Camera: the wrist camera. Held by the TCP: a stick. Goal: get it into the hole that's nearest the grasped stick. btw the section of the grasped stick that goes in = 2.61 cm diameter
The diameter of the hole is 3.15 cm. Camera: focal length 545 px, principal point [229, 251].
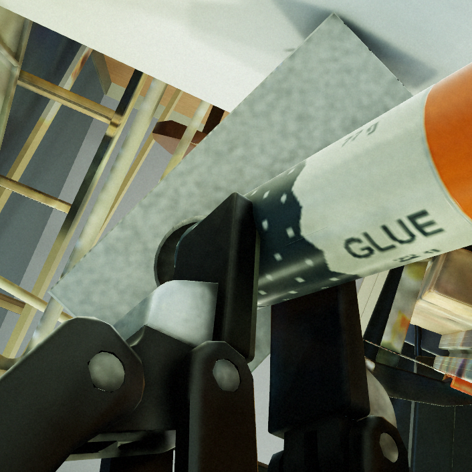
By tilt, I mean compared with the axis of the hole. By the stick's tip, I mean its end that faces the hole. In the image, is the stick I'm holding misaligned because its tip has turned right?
No
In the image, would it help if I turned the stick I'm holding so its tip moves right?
Yes
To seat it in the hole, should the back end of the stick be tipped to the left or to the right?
left
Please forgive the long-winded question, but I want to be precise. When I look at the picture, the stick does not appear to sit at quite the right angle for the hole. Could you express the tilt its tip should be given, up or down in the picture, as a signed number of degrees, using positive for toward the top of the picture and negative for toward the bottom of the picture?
+15°
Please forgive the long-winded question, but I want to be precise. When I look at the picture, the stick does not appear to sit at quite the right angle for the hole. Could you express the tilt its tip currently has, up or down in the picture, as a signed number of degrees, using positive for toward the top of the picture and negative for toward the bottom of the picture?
-15°
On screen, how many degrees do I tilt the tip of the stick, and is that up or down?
15°, up
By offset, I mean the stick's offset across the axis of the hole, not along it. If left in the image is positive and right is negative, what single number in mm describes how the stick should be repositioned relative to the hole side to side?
+1 mm
